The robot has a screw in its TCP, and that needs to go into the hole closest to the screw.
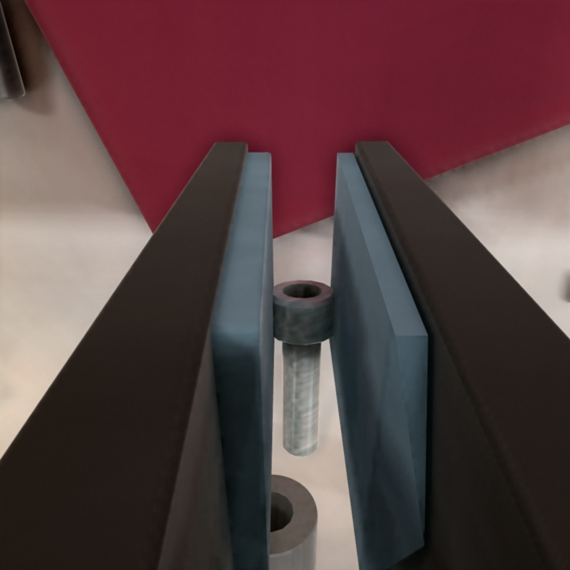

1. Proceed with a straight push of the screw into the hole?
No. Tilt the screw's back end 4.8° toward the viewer, pivoting on its leading end. Move the screw 5 mm to the left. Then slide it straight in.

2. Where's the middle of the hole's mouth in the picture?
[269, 511]

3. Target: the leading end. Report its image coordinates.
[300, 446]

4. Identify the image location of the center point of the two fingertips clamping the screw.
[300, 251]

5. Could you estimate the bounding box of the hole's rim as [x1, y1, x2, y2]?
[245, 491, 293, 531]

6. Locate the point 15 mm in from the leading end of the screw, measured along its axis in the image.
[301, 361]

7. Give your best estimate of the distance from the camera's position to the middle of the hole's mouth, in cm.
9.3 cm

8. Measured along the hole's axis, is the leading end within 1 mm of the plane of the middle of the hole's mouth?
no

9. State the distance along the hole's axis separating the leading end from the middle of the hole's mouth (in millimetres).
14

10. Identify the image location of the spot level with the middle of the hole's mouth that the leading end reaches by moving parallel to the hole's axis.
[299, 512]
